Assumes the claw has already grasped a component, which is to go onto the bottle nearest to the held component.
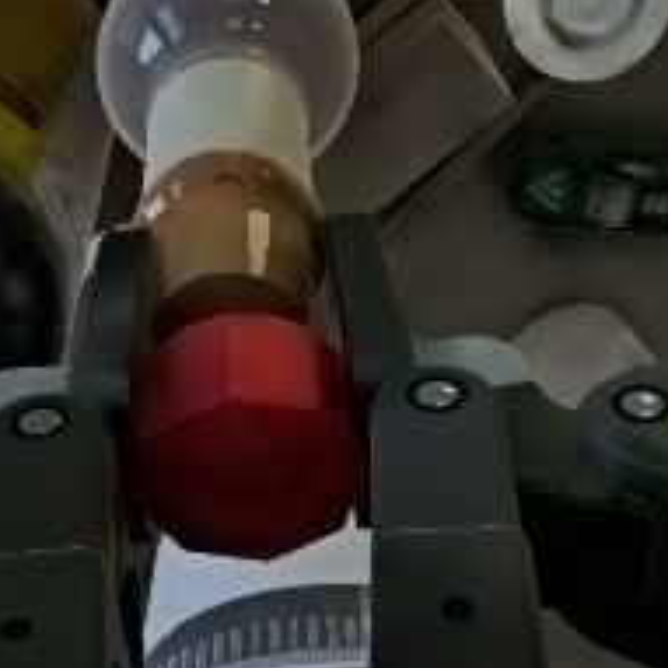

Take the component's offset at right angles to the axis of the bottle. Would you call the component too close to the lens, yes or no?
No
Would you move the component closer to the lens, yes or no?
Yes
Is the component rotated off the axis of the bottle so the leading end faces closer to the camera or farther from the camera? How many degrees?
Closer, 1°
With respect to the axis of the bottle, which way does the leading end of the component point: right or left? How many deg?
0°
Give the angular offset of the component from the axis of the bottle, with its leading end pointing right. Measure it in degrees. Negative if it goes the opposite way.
0
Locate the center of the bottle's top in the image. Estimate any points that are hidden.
(228, 337)
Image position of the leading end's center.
(245, 397)
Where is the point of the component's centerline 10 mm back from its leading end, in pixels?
(246, 457)
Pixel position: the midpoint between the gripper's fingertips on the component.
(243, 288)
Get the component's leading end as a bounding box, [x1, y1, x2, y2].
[140, 312, 351, 473]
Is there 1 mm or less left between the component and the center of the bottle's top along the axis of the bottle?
No
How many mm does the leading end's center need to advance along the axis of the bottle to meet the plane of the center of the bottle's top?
8.1 mm
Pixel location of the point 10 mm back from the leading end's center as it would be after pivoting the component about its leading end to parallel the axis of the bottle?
(247, 456)
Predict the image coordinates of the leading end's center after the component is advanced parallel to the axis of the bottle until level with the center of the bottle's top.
(244, 354)
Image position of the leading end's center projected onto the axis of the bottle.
(228, 380)
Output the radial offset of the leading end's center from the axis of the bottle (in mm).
3.1 mm
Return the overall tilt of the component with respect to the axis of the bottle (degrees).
1°
